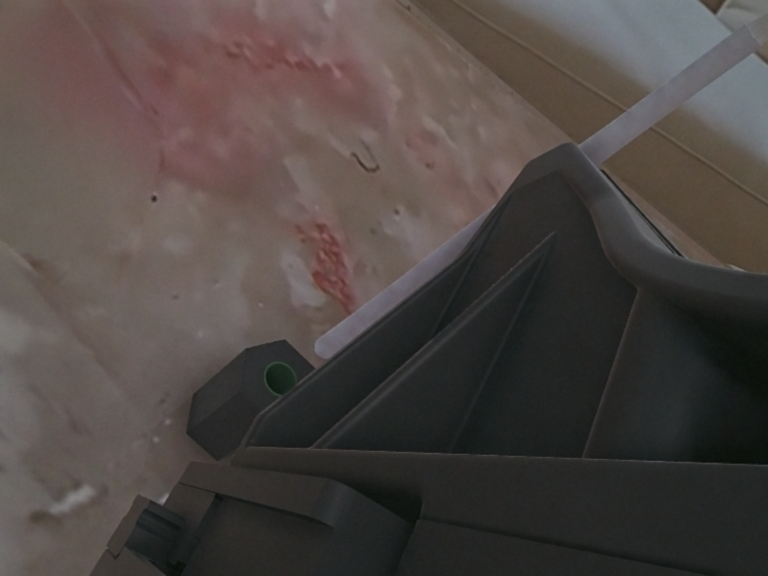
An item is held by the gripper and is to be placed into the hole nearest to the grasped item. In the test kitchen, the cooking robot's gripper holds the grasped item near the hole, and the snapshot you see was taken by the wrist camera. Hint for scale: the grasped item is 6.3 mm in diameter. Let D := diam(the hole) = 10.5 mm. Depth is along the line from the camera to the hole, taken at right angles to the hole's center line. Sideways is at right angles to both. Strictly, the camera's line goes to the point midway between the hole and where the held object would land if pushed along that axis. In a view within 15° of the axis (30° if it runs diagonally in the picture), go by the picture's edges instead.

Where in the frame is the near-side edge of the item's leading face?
[314, 356]
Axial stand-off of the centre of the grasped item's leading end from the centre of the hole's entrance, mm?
30.7 mm
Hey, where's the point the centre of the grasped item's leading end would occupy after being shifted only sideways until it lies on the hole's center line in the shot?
[331, 341]
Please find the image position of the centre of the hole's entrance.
[280, 379]
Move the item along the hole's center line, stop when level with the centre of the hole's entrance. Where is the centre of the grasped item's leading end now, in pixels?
[269, 388]
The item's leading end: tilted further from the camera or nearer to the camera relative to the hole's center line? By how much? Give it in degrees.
1.1° nearer
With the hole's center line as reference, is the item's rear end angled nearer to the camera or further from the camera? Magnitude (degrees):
1.1° further
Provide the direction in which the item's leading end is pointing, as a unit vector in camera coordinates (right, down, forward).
[-0.59, 0.44, 0.68]
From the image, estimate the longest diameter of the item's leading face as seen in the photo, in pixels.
19
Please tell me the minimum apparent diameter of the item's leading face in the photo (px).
15
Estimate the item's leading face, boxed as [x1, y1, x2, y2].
[311, 342, 328, 360]
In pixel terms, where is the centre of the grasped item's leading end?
[320, 351]
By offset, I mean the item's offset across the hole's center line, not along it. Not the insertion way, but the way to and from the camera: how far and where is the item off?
5.3 mm too close to the camera
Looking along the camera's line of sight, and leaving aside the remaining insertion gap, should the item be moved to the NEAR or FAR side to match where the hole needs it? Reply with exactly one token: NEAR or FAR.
FAR
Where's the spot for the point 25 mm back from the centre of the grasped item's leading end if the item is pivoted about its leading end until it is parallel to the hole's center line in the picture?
[370, 314]
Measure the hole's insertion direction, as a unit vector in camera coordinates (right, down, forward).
[-0.57, 0.44, 0.69]
